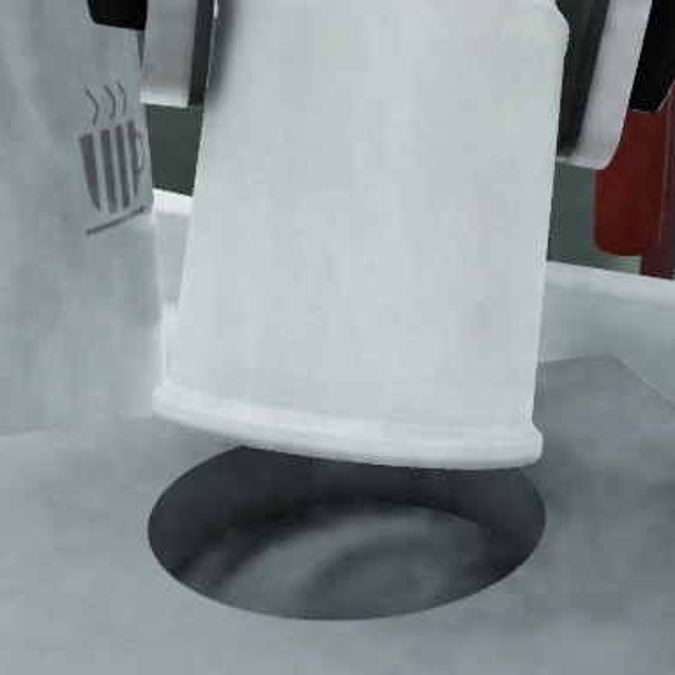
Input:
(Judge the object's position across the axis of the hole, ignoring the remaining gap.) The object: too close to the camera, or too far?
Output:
Too close

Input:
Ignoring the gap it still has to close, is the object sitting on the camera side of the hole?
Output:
Yes

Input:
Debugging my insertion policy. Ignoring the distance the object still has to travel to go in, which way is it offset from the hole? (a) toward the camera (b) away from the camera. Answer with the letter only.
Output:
a

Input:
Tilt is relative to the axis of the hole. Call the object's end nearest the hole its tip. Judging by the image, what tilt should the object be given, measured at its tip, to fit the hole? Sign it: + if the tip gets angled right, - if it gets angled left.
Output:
9°

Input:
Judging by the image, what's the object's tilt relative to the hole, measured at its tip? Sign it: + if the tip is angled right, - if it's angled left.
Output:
-9°

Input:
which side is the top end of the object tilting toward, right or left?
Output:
right

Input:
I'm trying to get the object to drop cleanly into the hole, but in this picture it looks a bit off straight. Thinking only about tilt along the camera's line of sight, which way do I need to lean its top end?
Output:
Toward the camera

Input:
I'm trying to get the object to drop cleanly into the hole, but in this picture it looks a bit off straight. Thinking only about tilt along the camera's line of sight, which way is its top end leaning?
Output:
Away from the camera

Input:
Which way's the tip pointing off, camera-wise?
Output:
Toward the camera.
